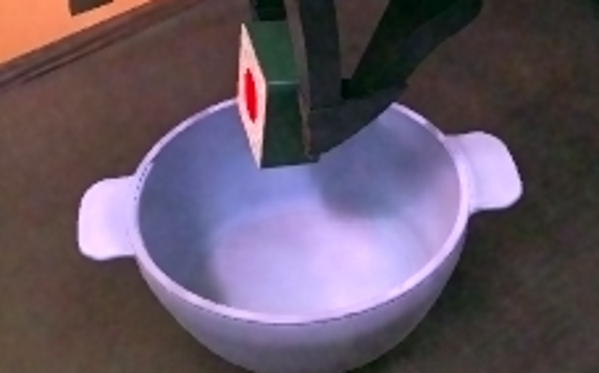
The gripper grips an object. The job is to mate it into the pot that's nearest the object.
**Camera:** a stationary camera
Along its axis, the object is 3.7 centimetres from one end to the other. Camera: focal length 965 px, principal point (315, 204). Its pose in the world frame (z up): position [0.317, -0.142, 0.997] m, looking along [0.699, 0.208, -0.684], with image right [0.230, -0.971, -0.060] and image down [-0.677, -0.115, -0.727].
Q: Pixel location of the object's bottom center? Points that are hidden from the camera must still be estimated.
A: (276, 135)
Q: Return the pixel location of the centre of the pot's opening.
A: (296, 189)
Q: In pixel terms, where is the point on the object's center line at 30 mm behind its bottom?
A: (283, 67)
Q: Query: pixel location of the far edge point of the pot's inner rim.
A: (285, 92)
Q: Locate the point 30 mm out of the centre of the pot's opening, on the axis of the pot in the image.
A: (289, 122)
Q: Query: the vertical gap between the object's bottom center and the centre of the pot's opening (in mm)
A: 13 mm
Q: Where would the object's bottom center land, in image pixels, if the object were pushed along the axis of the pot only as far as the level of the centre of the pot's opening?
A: (279, 161)
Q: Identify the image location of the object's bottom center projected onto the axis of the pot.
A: (293, 162)
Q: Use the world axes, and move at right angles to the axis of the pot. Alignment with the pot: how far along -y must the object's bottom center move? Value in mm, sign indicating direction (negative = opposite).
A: +10
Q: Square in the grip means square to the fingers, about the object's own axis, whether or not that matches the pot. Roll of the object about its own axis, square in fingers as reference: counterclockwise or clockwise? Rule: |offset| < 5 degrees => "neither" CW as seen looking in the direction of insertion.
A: neither
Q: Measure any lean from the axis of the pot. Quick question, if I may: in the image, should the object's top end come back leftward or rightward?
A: It should come back 9° leftward.
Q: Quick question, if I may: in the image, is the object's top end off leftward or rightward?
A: It is off 9° rightward.
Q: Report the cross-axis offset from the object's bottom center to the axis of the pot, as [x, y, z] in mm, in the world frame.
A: [-13.7, -9.7, 0.0]
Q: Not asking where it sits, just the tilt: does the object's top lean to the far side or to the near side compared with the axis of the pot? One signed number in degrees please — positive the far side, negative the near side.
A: -3
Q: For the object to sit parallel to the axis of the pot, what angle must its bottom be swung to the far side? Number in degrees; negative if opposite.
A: -3
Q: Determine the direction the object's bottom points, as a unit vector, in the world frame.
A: [-0.01, 0.16, -0.99]
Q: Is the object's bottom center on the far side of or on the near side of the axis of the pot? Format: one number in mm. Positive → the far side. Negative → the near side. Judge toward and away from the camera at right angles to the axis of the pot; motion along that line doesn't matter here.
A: +16
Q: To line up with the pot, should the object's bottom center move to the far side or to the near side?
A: Near side
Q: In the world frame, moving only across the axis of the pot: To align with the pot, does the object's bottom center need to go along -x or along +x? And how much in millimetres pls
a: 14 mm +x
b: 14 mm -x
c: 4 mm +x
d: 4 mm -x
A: b
